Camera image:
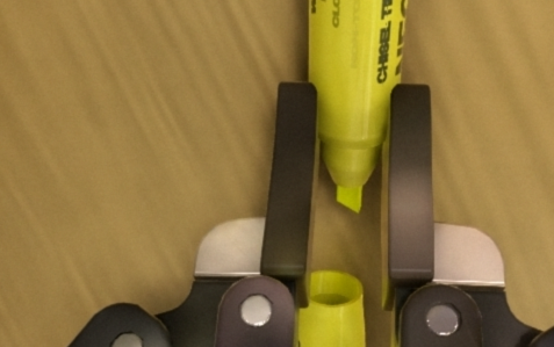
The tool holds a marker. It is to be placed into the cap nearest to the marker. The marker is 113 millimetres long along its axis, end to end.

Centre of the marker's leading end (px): (352, 208)

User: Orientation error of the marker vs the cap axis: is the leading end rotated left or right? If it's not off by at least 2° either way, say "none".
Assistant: none

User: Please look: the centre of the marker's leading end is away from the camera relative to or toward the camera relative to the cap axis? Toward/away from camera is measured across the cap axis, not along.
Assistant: Toward

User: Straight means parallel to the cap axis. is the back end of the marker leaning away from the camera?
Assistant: no
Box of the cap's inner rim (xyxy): [301, 272, 359, 305]
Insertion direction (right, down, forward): [-0.03, 0.90, 0.43]
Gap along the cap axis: 23 mm
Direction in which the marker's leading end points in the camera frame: [-0.01, 0.81, 0.58]
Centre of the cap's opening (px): (330, 288)
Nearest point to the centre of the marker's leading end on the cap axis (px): (334, 200)
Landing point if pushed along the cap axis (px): (347, 297)
